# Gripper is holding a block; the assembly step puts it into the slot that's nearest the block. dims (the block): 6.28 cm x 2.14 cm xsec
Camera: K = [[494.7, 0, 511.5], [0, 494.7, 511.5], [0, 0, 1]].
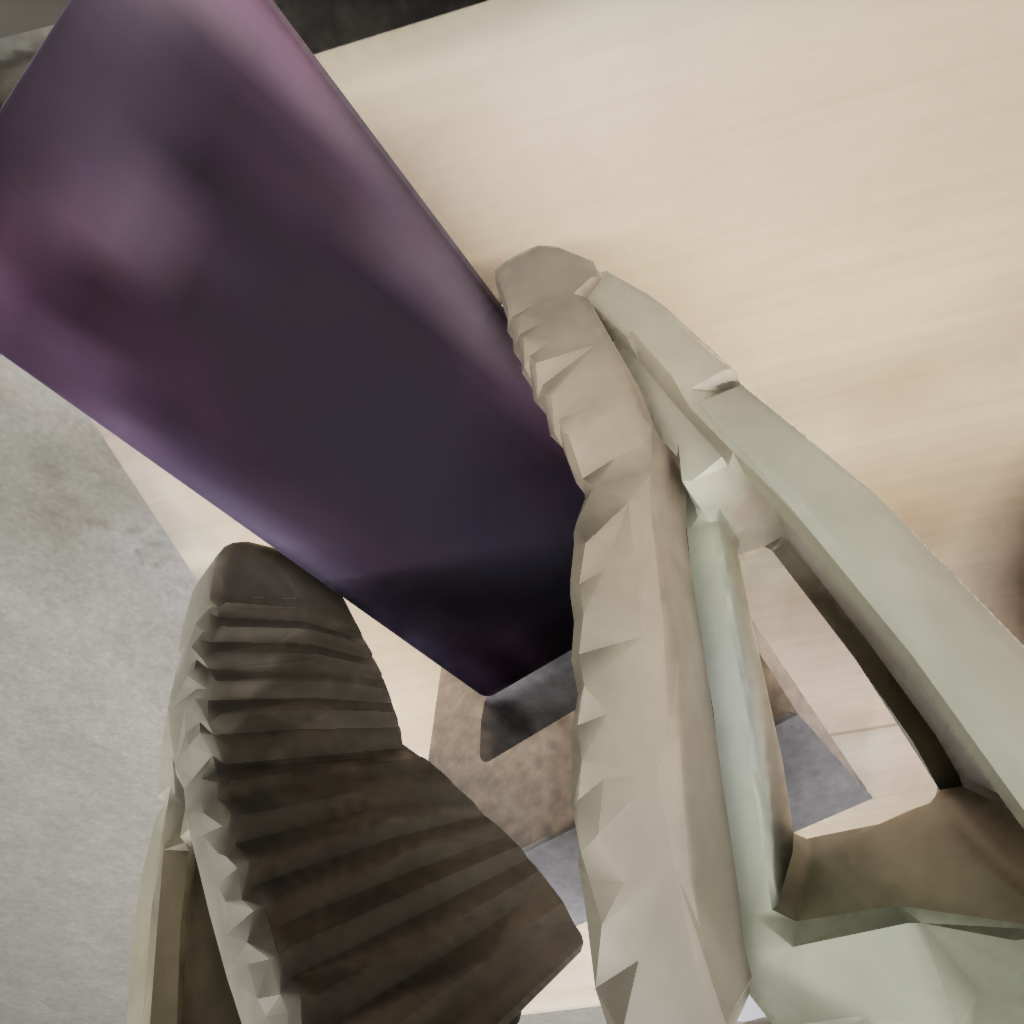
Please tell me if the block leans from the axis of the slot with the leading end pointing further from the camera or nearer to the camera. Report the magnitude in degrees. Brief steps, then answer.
If it were straight, the block would be seen about 55° from end-on
It's seen about 48° from end-on
Its rear end leans 55 - 48 = 7° nearer to the camera, so its leading end points further from the camera
So: further, 7 degrees
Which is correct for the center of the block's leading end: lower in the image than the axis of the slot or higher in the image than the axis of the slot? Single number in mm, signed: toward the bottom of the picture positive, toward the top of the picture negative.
-13.8
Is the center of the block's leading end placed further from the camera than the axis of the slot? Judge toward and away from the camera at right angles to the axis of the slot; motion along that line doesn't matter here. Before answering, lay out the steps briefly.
Leading end at (578, 616), slot at (566, 677)
Gap along the axis ≈ 12.4 mm
Pushed straight in, it lands at (606, 643)
Its miss has a component of 8.9 px nearer to the camera
Scale that way ≈ 2.45 px/mm
Offset = 8.9 / 2.45 = 3.6 mm
So: no
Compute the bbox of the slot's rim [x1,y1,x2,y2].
[479, 588, 680, 767]
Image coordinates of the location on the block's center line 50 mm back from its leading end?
(447, 490)
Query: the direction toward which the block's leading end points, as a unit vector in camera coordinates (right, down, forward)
[0.61, 0.63, 0.48]
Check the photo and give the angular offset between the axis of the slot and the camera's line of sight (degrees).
52 degrees
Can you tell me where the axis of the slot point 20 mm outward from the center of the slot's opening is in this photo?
(518, 635)
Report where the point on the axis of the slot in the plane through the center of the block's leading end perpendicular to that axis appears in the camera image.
(537, 652)
